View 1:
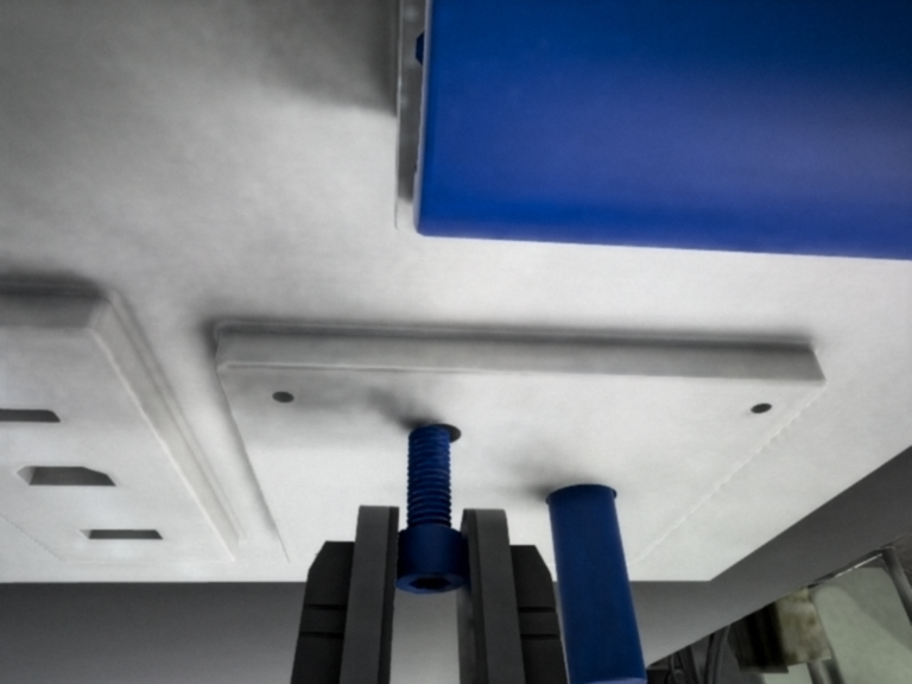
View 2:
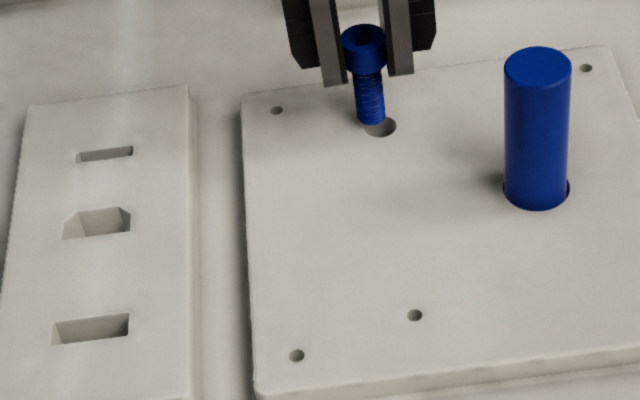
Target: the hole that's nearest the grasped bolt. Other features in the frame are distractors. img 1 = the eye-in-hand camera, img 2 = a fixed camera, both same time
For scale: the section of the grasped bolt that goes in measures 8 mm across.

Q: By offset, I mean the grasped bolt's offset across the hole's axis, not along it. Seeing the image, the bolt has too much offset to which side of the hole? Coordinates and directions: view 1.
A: The left

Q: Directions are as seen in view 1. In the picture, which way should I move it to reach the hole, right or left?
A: right

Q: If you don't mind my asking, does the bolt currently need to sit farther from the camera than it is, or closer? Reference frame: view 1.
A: farther

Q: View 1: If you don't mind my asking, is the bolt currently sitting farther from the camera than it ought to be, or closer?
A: closer
